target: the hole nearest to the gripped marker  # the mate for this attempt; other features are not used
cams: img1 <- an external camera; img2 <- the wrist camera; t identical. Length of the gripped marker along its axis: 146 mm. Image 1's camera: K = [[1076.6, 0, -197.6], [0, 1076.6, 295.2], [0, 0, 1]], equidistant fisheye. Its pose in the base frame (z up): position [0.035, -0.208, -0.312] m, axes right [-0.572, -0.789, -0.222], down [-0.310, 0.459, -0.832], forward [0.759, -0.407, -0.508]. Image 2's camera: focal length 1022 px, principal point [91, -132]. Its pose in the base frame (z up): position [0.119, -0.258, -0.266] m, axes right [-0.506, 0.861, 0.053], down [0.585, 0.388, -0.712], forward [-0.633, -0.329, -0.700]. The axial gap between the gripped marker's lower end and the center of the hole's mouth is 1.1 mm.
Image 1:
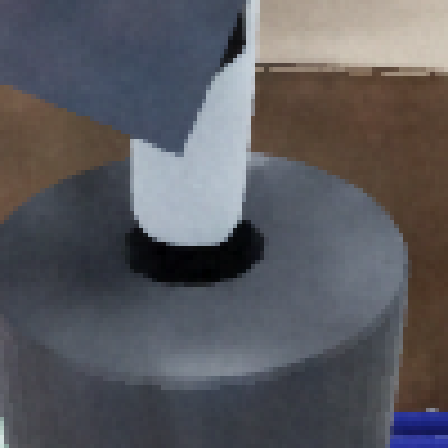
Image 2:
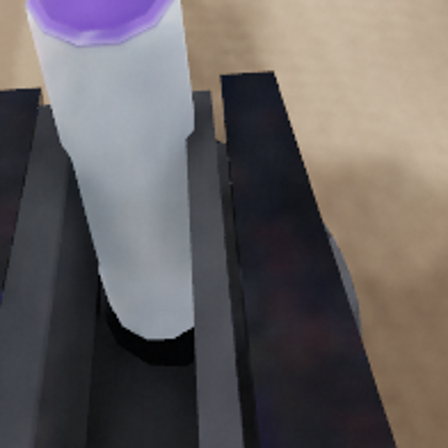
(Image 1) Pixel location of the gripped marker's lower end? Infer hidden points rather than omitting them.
[186, 229]
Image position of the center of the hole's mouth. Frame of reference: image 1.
[193, 245]
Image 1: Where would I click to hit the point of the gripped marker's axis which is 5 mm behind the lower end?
[189, 169]
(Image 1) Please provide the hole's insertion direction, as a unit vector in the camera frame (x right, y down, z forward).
[0.22, 0.83, 0.51]
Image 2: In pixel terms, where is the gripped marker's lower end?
[161, 299]
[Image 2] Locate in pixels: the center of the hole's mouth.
[165, 298]
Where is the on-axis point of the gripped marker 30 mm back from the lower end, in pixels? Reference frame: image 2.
[120, 85]
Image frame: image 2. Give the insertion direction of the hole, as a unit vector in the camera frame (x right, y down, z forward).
[-0.05, 0.71, 0.70]
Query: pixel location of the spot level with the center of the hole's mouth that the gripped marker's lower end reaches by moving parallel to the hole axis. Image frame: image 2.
[159, 304]
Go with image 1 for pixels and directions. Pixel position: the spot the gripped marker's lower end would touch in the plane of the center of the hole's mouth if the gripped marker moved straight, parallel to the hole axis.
[186, 241]
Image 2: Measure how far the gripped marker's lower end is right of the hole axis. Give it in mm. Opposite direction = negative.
0
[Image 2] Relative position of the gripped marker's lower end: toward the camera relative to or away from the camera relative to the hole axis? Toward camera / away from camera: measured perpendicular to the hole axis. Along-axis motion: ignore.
toward
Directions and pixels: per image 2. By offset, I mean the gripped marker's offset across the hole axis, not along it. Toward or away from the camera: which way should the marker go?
Away from the camera
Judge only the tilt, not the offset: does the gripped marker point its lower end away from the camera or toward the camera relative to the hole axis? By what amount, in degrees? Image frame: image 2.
toward, 1 degree
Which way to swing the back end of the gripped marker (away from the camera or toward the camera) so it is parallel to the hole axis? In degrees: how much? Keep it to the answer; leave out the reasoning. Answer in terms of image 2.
toward, 1 degree
